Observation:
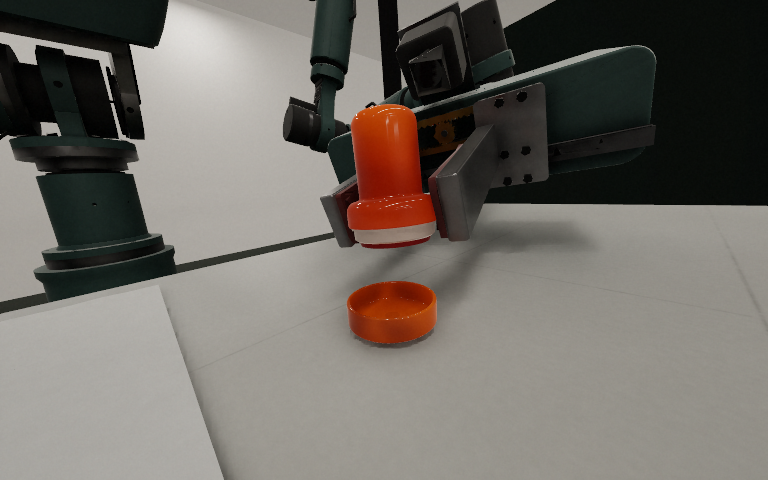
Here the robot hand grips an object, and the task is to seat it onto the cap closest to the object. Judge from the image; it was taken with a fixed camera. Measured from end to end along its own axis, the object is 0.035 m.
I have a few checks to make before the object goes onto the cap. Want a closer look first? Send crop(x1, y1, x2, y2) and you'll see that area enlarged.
crop(230, 100, 600, 470)
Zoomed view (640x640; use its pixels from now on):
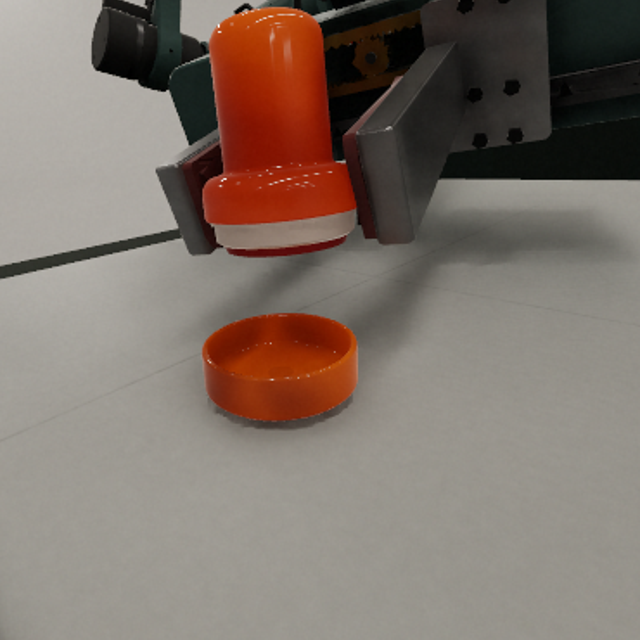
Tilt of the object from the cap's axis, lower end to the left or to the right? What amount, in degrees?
2° right
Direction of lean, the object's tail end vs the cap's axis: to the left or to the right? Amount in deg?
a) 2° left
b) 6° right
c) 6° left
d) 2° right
a
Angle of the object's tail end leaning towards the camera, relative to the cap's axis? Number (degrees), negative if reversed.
-3
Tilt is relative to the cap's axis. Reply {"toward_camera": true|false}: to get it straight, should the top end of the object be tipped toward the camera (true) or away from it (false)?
{"toward_camera": true}
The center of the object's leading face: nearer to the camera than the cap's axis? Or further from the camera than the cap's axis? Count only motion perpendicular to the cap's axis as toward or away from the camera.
Further
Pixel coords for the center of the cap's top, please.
(278, 340)
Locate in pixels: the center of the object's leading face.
(286, 243)
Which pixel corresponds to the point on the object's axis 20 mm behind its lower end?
(273, 122)
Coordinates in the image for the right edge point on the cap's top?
(356, 335)
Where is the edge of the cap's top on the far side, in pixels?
(277, 312)
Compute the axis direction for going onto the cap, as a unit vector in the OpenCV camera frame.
[0.07, 0.97, 0.21]
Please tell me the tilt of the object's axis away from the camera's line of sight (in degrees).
80
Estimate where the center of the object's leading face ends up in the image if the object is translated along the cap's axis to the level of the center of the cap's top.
(291, 327)
